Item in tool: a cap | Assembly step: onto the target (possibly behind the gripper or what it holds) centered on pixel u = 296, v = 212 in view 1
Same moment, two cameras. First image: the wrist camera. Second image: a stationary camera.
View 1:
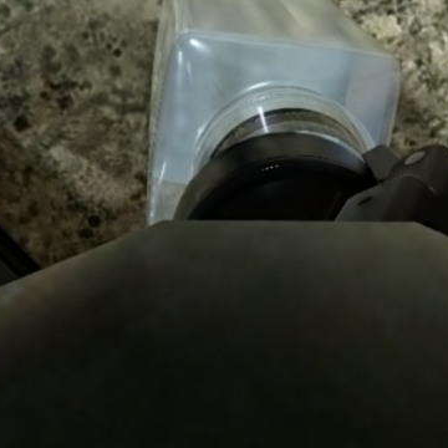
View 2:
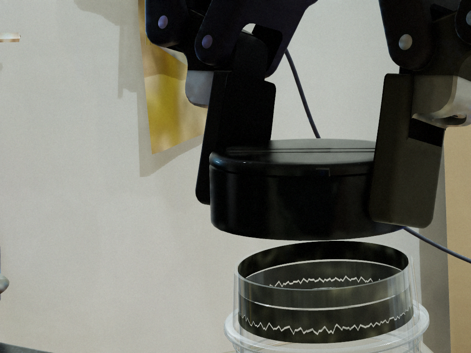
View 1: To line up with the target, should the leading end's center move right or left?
right
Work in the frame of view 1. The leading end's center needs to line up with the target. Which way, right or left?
right
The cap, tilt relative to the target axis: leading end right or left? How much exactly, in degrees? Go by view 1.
right, 0.9 degrees
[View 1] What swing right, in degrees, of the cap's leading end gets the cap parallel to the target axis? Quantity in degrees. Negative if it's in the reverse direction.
-0.9
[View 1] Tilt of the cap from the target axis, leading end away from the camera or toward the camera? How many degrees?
away, 4.1 degrees
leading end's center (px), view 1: (282, 236)
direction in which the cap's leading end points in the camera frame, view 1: [-0.11, -0.21, 0.97]
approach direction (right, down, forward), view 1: [-0.14, -0.27, 0.95]
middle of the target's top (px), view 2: (322, 263)
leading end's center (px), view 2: (311, 220)
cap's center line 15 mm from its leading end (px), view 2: (310, 166)
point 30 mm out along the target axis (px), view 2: (316, 154)
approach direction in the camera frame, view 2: [0.07, 0.98, 0.21]
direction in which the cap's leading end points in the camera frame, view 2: [0.02, 0.99, 0.15]
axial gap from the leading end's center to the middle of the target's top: 10.7 mm
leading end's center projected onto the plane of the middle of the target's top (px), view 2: (313, 258)
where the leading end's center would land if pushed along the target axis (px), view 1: (275, 215)
